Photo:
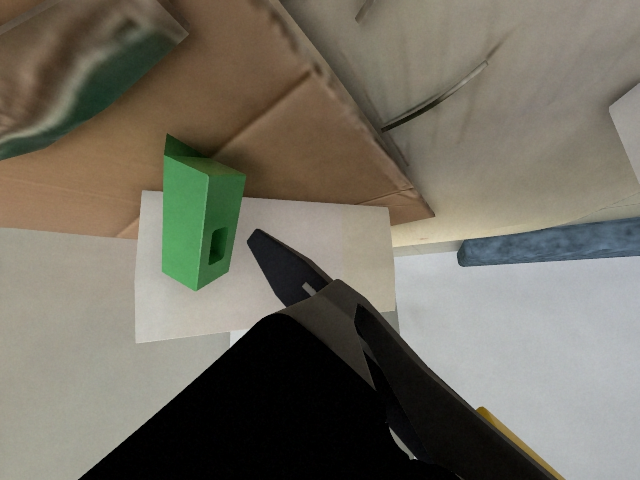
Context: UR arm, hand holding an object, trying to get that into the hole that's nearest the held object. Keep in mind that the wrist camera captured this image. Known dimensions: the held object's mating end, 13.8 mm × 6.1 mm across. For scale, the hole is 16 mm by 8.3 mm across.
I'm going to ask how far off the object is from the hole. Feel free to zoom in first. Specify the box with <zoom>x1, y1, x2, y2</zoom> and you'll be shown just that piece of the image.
<zoom>160, 150, 340, 330</zoom>
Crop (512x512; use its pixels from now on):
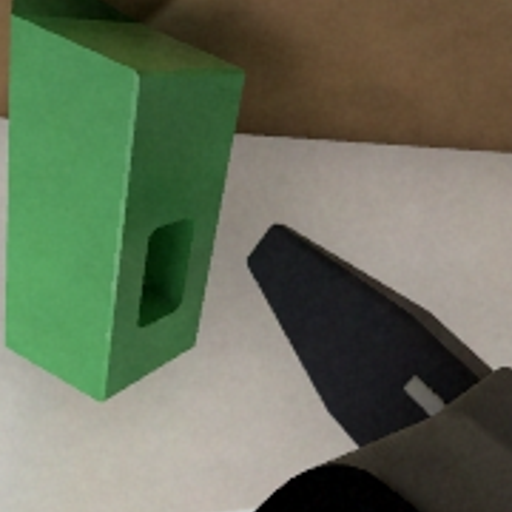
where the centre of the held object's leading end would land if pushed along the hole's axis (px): x=226, y=223
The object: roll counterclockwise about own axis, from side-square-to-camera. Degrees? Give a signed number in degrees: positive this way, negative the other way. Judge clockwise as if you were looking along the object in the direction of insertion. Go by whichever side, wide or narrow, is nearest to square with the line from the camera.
24
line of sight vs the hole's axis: 57°
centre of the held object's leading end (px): x=262, y=241
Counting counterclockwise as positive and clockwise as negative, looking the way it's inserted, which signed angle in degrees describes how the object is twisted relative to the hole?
-16°
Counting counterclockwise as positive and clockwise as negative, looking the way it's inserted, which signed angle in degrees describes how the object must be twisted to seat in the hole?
16°
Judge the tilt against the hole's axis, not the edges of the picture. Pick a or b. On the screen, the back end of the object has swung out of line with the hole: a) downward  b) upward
a
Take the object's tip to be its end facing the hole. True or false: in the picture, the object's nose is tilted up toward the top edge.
True
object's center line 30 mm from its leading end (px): x=398, y=380
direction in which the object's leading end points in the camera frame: [-0.72, -0.65, 0.26]
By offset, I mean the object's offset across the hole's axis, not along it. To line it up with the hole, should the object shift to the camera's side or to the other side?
the camera's side
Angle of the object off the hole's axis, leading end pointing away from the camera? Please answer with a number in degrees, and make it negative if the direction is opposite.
2
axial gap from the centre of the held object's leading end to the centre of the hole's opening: 6.6 mm
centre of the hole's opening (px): x=166, y=272
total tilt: 17°
